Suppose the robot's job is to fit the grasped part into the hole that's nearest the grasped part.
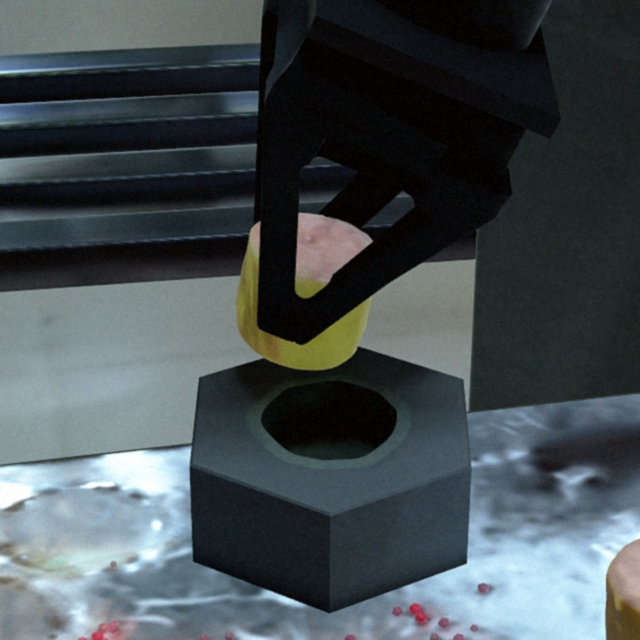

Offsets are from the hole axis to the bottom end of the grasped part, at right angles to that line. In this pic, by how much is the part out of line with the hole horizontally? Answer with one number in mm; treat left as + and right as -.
+9.6 mm
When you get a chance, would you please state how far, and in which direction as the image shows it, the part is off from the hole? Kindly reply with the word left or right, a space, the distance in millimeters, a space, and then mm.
left 9.6 mm
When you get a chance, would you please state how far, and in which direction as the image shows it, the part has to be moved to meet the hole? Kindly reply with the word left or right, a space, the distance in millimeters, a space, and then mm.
right 9.6 mm
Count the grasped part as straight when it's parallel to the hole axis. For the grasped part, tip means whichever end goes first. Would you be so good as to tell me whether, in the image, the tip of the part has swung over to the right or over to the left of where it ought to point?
It has swung 10° over to the left.
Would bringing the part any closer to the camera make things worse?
No
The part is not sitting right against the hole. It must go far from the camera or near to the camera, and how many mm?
Near to the camera, by 18.3 mm.
